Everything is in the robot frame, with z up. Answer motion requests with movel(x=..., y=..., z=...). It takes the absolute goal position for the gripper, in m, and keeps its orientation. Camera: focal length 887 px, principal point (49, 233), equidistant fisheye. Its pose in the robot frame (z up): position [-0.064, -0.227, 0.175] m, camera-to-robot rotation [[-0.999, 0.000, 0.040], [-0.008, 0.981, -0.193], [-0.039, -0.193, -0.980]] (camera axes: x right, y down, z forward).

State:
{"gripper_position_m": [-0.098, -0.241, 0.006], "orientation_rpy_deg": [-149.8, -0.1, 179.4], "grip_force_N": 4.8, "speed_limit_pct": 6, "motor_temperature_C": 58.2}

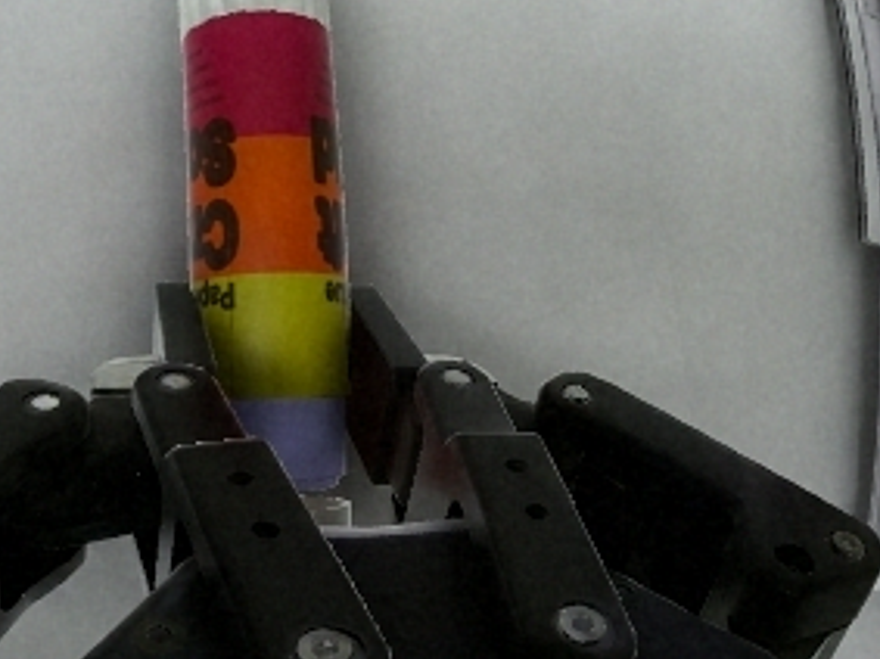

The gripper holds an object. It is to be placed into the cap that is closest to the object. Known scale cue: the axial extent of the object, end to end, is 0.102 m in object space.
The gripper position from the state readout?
[-0.098, -0.241, 0.006]

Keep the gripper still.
movel(x=-0.098, y=-0.241, z=0.006)

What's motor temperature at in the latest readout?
58.2 C
